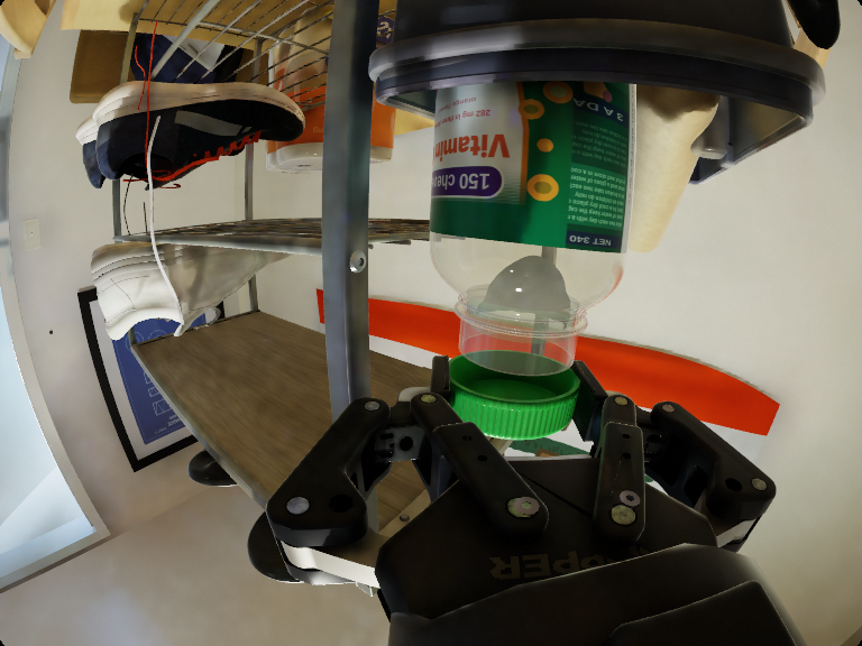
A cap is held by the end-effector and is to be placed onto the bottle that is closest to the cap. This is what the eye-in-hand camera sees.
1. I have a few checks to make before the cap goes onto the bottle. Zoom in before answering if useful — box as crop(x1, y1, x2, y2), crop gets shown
crop(420, 270, 640, 490)
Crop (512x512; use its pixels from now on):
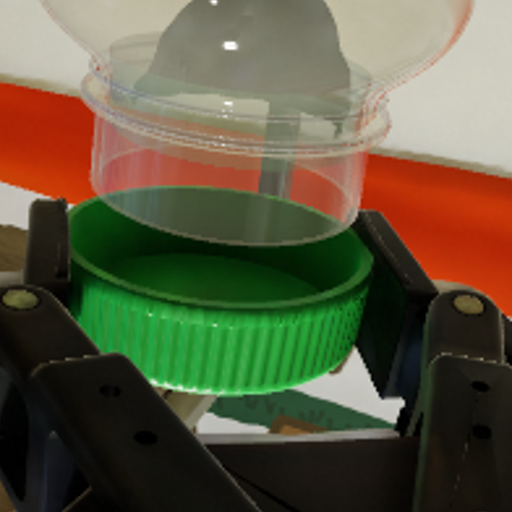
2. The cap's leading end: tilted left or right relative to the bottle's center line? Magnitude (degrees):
left, 1°
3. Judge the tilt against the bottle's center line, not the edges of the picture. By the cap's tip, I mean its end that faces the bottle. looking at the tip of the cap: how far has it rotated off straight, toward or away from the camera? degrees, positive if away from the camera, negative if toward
+3°
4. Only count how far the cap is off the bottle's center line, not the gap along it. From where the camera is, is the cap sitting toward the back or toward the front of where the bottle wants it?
front
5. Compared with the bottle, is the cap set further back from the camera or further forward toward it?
Further forward
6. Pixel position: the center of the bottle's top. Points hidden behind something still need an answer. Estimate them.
(224, 189)
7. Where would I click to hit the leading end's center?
(215, 236)
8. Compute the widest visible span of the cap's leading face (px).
320 px
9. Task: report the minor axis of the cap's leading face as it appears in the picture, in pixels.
120 px
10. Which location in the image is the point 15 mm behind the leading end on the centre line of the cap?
(206, 309)
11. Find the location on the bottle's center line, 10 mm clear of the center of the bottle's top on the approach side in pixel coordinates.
(218, 238)
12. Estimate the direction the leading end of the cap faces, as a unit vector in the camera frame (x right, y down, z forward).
[0.03, -0.97, -0.25]
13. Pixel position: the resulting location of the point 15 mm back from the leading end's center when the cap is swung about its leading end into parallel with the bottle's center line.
(205, 307)
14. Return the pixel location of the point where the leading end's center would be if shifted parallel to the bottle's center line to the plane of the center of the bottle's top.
(221, 196)
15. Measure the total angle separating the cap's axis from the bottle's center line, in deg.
3°
